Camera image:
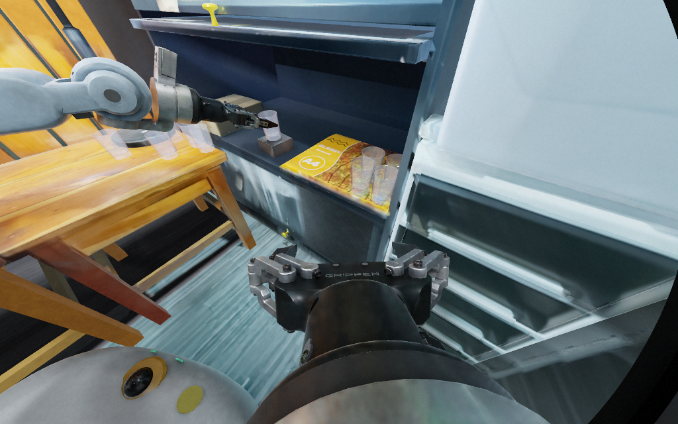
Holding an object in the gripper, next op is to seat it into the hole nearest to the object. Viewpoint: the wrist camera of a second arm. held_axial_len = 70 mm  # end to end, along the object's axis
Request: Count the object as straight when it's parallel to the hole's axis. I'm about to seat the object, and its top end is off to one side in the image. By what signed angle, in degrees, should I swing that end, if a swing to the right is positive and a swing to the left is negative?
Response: 4°
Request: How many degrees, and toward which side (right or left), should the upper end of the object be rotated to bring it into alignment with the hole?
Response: 4° to the right
